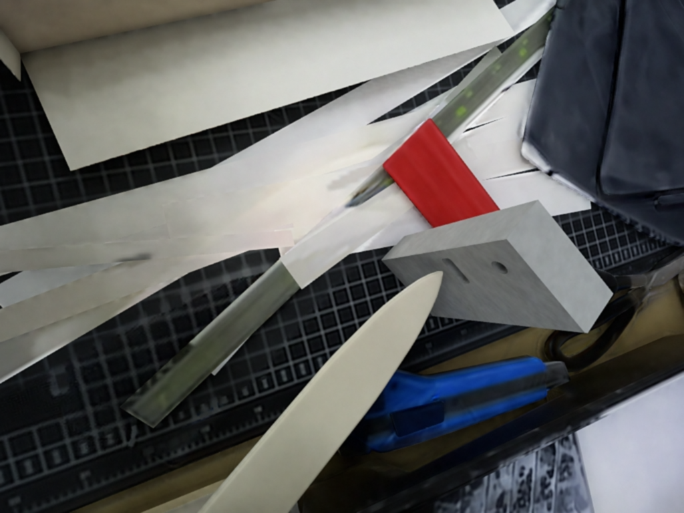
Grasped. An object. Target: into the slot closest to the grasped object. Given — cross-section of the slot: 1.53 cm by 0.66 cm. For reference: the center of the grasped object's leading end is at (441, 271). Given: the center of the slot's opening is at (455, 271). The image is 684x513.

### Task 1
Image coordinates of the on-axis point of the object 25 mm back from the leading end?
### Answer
(406, 313)

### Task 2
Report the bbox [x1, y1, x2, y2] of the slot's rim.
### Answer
[442, 258, 469, 283]

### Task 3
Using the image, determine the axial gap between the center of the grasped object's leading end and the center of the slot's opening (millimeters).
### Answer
3

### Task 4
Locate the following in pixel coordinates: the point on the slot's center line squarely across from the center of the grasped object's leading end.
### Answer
(452, 275)

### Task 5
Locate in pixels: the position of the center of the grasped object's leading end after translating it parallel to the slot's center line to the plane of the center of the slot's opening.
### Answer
(445, 266)

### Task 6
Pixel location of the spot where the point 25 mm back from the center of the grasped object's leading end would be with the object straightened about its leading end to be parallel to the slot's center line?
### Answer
(406, 312)

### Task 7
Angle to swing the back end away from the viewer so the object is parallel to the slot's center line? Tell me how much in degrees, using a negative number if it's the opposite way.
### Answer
1

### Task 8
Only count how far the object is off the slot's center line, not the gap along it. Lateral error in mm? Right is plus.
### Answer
-5 mm

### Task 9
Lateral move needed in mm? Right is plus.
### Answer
5 mm

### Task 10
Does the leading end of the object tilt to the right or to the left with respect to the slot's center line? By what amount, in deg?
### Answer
1° left

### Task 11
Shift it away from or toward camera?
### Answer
Toward

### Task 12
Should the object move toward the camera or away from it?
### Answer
toward

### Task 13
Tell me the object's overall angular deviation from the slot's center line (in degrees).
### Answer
1
